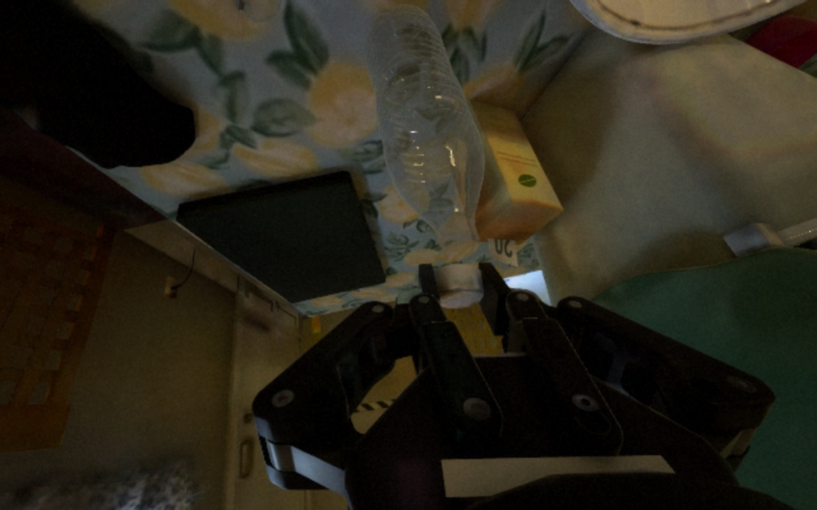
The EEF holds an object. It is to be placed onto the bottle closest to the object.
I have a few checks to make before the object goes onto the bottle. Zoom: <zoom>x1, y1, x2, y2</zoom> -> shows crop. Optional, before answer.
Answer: <zoom>370, 210, 500, 340</zoom>
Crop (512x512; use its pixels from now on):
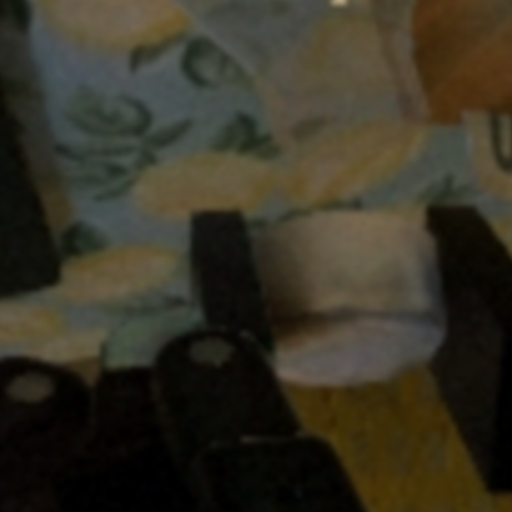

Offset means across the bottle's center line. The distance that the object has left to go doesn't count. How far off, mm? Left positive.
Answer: 7.4 mm

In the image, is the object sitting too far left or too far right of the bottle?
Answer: Left

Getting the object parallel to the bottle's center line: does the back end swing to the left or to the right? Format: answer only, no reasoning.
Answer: right

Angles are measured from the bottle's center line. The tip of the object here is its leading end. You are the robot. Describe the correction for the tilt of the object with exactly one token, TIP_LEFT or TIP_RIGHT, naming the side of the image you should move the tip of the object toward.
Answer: TIP_LEFT

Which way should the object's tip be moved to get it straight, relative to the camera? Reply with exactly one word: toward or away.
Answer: toward

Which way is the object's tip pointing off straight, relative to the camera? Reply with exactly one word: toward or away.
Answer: away

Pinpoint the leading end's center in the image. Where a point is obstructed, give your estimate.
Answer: (332, 255)

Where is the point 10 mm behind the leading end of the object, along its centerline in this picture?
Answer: (340, 323)

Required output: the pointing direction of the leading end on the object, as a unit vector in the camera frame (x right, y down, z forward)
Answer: [-0.03, -0.87, 0.50]

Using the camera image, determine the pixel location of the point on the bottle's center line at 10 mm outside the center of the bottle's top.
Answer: (370, 189)

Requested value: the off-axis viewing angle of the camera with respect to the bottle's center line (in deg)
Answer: 63°

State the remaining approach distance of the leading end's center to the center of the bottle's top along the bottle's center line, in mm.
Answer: 18.3 mm

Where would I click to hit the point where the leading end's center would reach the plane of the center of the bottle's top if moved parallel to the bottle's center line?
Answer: (301, 139)
